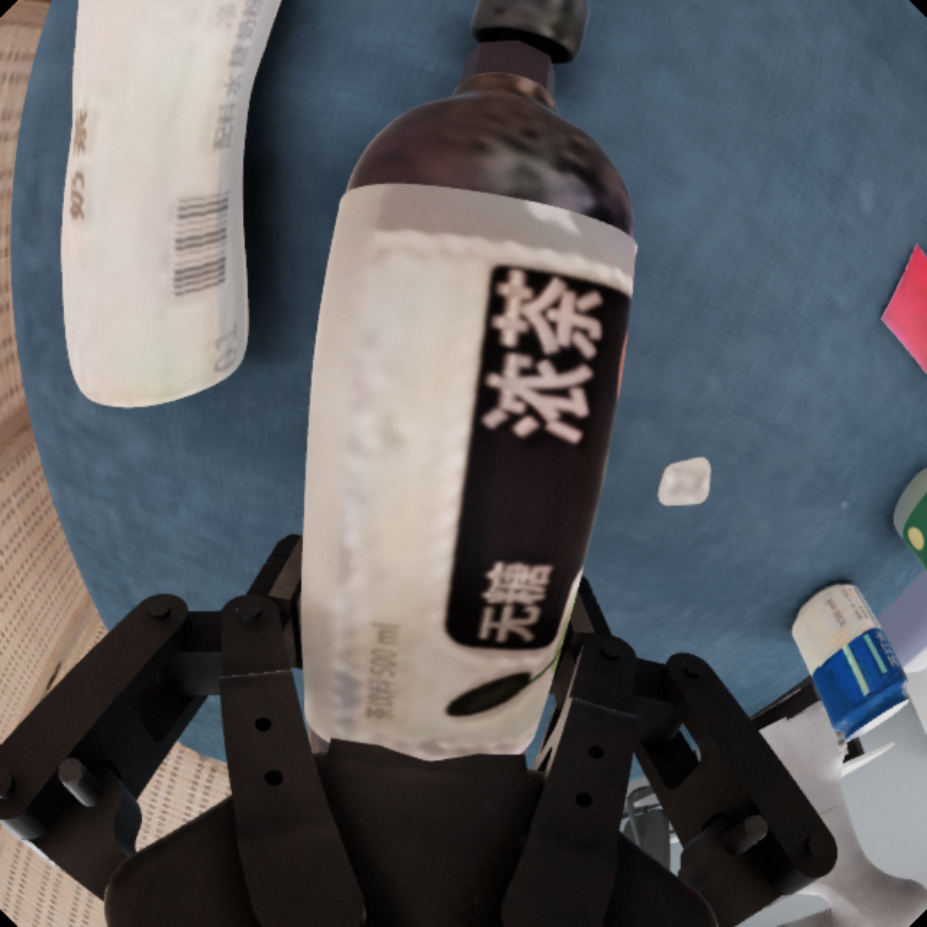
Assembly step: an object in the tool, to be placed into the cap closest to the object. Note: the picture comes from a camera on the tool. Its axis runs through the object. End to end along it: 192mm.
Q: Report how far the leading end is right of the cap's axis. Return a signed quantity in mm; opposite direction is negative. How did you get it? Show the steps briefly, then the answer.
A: Leading end at [510, 67], cap at [523, 45]
Gap along the axis ≈ 7.3 mm
Pushed straight in, it lands at [517, 44]
Its miss has a component of 6.0 px left
Scale that way ≈ 3.98 px/mm
Offset = 6.0 / 3.98 = 1.5 mm
=> -1.5

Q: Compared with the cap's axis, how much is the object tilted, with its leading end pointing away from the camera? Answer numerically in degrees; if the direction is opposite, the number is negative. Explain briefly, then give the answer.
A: If it were straight, the object would be seen about 74° from end-on
It's seen about 50° from end-on
Its back end leans 74 - 50 = 24° toward the camera, so its leading end points away from the camera
=> 24
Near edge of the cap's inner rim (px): [528, 30]
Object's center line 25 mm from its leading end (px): [498, 141]
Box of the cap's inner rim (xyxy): [476, 27, 570, 63]
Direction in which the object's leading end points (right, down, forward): [0.14, -0.97, -0.20]
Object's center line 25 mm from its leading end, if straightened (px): [487, 151]
